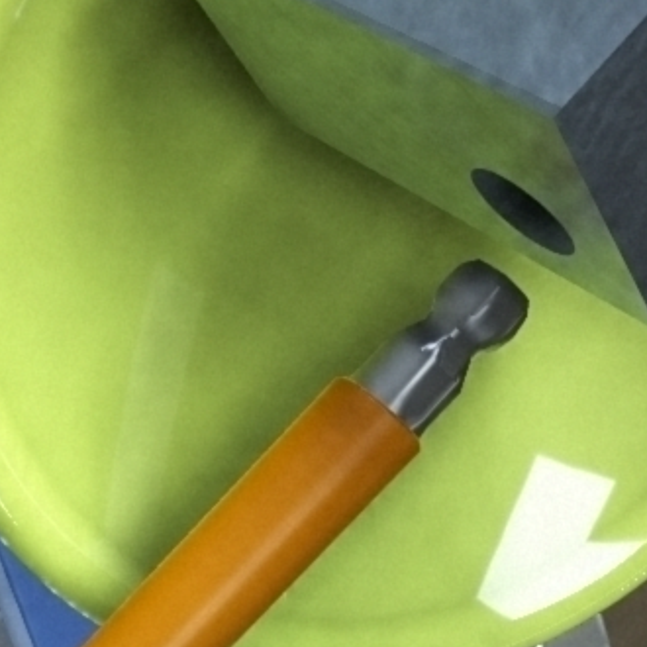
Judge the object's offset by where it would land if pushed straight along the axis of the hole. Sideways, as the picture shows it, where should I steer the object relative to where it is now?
Further left
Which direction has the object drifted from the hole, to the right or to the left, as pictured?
It has drifted to the right.
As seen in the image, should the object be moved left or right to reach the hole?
Left
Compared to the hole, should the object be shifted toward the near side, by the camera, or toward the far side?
Toward the near side, 6.9 mm.
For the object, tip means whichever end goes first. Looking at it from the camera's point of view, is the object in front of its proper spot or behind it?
behind
